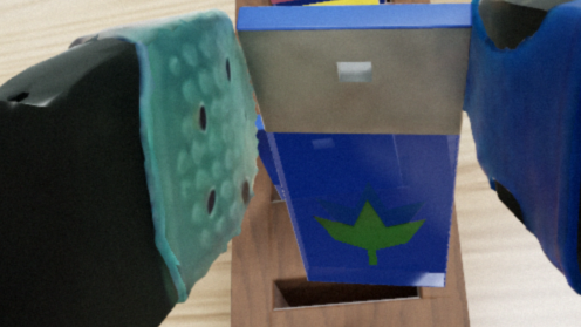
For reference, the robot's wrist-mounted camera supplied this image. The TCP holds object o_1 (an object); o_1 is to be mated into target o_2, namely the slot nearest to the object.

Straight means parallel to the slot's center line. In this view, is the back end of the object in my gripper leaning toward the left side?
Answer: No
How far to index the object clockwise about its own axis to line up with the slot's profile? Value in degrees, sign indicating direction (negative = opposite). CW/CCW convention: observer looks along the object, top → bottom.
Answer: -6.4
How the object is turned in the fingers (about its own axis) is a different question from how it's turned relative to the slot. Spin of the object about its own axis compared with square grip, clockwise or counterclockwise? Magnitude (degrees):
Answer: 7.0° clockwise
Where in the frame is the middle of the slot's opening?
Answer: (343, 288)
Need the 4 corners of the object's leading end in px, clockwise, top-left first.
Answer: (308, 266), (445, 272), (445, 288), (307, 281)
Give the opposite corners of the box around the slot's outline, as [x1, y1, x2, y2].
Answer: [271, 265, 420, 309]
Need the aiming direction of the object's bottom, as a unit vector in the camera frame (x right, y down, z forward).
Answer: [0.16, 0.47, 0.87]
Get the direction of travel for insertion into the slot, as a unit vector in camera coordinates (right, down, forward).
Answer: [0.25, 0.45, 0.86]
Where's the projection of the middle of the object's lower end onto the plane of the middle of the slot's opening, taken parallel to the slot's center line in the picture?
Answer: (378, 284)
